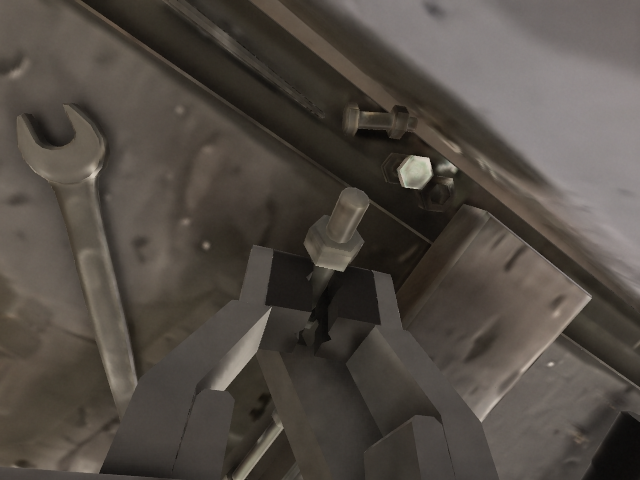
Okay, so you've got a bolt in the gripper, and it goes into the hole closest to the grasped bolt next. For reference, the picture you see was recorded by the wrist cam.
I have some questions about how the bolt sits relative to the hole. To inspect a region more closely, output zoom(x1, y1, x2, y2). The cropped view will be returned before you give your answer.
zoom(220, 170, 420, 370)
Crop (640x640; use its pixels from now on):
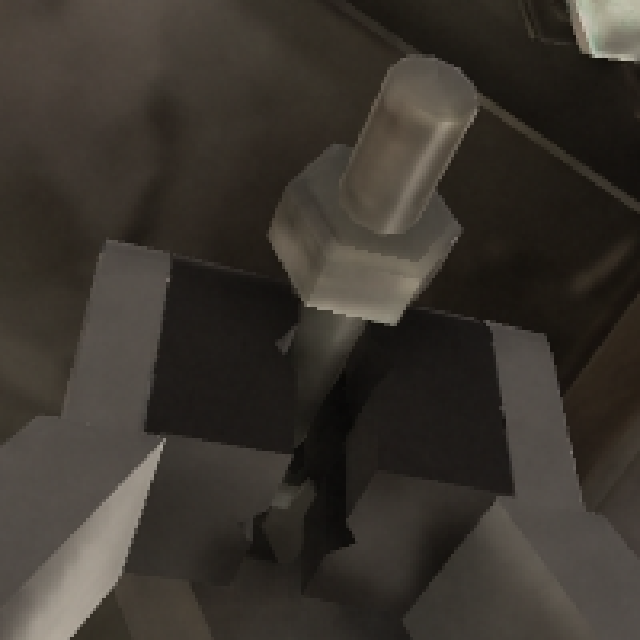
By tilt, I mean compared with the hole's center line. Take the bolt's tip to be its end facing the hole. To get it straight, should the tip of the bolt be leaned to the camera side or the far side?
Lean it 3.1° to the camera side.
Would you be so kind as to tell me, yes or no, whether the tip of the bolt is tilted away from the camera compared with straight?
Yes
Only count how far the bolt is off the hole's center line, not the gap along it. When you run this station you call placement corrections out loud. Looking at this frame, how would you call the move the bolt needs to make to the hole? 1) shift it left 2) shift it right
2
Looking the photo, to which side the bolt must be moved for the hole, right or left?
Right
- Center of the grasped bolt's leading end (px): x=256, y=450
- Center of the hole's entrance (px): x=259, y=502
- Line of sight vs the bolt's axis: 32.1°
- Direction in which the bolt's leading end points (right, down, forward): [-0.29, 0.65, 0.71]
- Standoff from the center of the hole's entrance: 0.7 cm
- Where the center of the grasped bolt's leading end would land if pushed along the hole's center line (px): x=238, y=491
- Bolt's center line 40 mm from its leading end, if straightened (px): x=408, y=112
